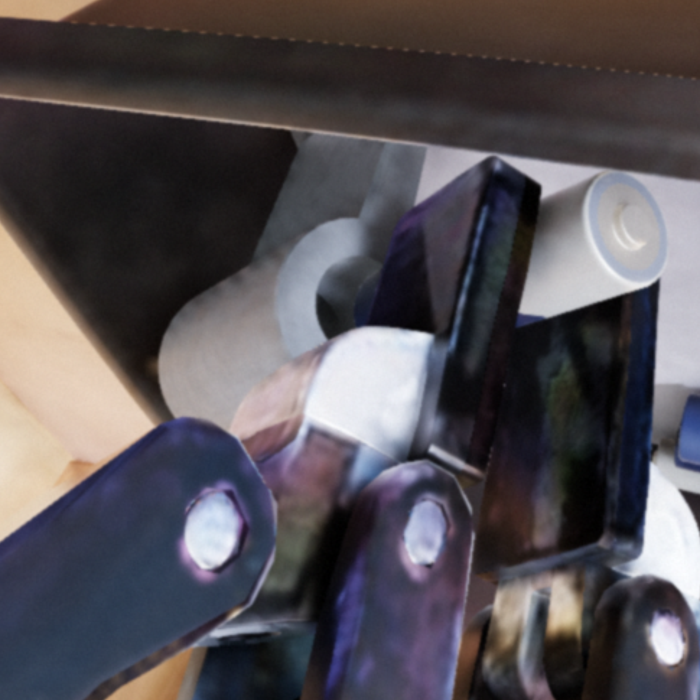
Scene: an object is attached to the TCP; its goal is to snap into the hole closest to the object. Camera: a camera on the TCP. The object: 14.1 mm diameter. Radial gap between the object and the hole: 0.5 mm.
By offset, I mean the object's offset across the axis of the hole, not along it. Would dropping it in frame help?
No

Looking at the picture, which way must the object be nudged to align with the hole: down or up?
Up

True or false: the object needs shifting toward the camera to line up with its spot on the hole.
True
